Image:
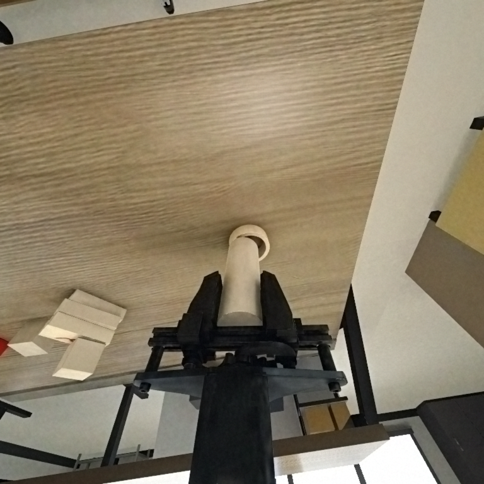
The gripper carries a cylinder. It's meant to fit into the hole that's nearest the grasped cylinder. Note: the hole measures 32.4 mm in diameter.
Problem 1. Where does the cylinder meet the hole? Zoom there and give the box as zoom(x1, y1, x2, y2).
zoom(140, 190, 320, 370)
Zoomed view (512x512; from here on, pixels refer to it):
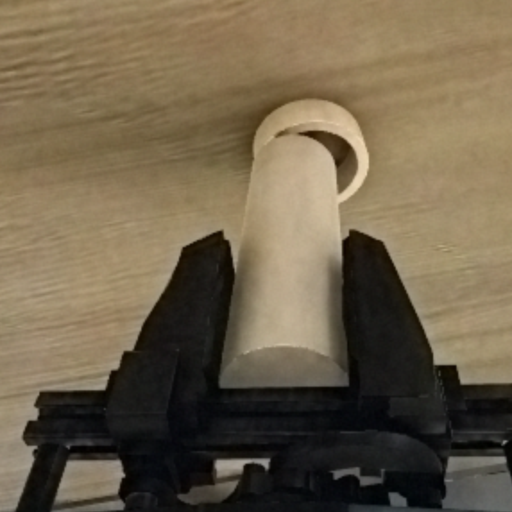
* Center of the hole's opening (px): x=312, y=168
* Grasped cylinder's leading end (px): x=293, y=171
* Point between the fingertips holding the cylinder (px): x=287, y=260
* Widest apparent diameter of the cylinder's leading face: 83 px
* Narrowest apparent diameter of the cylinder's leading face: 71 px
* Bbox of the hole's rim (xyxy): [266, 130, 356, 203]
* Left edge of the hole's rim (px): x=266, y=176
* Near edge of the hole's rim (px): x=306, y=131
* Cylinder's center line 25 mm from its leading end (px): x=292, y=213
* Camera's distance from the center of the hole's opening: 20.6 cm
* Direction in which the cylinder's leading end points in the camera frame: [0.03, -0.49, 0.87]
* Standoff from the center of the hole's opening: 3.0 mm
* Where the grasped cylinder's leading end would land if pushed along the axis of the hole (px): x=293, y=165
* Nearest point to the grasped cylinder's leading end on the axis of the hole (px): x=313, y=174

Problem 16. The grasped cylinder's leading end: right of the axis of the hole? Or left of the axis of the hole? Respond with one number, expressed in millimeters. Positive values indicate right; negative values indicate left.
-6.5

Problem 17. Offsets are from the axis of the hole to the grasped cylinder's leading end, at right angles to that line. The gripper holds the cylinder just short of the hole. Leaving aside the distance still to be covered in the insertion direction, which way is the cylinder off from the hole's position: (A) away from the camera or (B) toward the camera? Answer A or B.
B

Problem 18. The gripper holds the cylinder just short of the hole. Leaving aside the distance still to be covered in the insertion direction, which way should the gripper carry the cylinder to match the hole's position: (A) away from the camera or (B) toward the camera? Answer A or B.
A

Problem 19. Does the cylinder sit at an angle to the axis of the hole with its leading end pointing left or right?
Right

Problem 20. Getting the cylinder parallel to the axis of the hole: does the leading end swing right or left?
Left

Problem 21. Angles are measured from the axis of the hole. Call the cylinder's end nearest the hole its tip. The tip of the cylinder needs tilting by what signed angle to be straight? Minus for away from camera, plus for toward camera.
+7°
